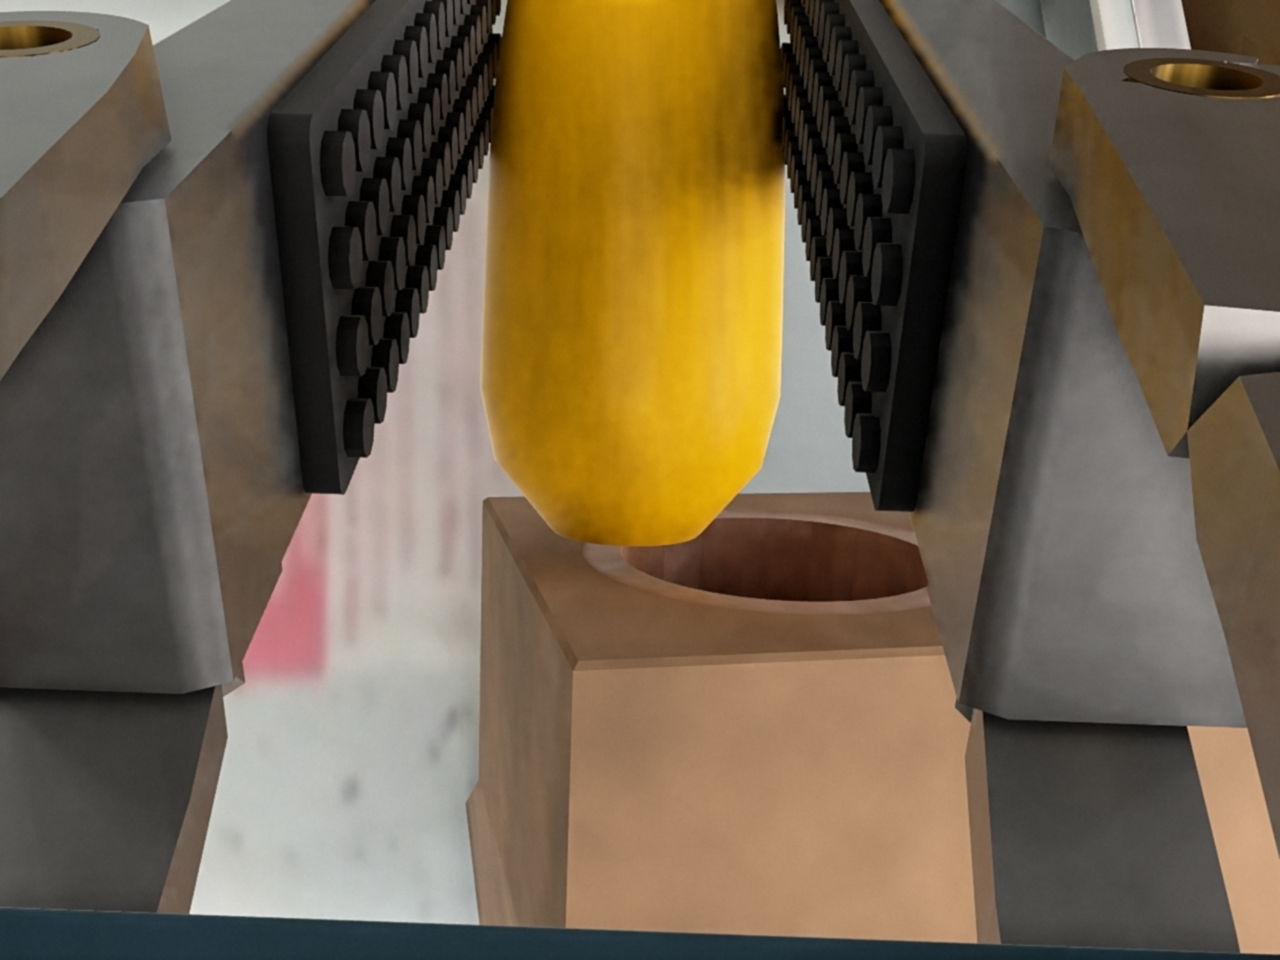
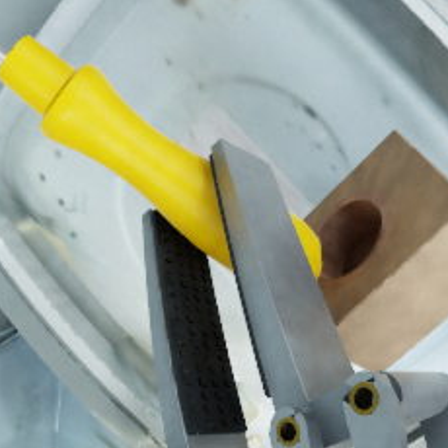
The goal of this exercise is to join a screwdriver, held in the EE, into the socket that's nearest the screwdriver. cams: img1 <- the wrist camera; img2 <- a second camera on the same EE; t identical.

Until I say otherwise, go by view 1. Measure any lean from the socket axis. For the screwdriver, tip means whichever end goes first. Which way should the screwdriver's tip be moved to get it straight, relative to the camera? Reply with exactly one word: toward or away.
away
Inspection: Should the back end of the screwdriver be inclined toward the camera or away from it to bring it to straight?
The back end should be inclined 2° toward the camera.
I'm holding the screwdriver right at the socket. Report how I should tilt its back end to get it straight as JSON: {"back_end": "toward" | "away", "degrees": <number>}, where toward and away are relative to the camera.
{"back_end": "toward", "degrees": 2}
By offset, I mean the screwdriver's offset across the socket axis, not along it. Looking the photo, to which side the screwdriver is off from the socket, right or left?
Left
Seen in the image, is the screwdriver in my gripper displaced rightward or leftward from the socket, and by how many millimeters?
Leftward, 15 mm
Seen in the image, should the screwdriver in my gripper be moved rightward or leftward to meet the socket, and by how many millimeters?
Rightward, 15 mm
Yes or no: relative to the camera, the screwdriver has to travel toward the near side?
No
